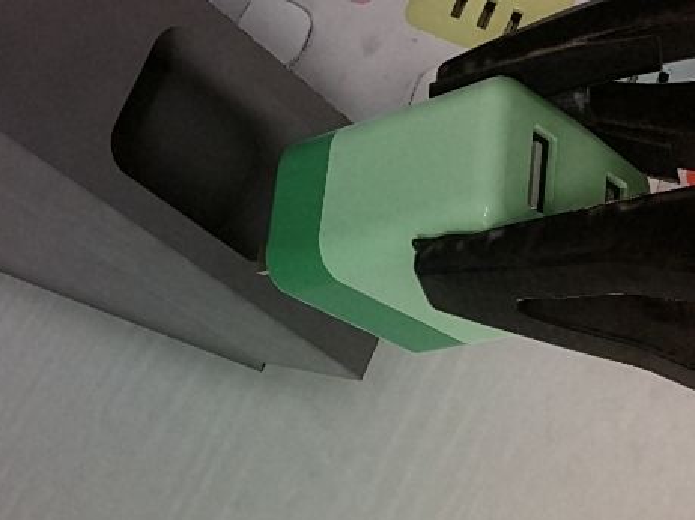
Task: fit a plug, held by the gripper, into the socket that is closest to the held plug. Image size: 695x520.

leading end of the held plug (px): [286, 270]
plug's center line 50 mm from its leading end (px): [516, 211]
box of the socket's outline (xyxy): [99, 11, 326, 273]
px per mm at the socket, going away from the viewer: 4.2
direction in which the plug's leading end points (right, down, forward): [-0.70, 0.14, 0.70]
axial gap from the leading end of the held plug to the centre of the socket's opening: 28 mm
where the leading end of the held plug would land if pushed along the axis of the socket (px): [189, 259]
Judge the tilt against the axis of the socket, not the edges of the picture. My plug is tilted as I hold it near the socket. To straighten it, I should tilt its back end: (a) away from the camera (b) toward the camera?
b
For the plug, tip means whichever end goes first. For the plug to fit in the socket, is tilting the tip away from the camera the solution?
Yes
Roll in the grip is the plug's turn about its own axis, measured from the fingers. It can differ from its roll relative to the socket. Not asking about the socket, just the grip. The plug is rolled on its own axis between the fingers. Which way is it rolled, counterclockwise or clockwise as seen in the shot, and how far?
Counterclockwise, 2°
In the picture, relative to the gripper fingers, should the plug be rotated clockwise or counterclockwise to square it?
It should be rotated clockwise.
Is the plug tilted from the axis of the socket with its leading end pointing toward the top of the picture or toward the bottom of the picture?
down
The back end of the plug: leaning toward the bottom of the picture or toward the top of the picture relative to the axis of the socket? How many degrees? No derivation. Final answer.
up, 15 degrees
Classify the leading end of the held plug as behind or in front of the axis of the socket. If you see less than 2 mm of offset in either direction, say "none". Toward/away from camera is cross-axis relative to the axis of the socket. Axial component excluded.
in front
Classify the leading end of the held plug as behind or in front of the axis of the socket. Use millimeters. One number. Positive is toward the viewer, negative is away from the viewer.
5
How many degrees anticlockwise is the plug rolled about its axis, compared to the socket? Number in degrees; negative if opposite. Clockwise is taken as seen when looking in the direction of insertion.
8
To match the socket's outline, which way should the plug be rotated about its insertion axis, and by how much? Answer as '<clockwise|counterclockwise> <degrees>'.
clockwise 8
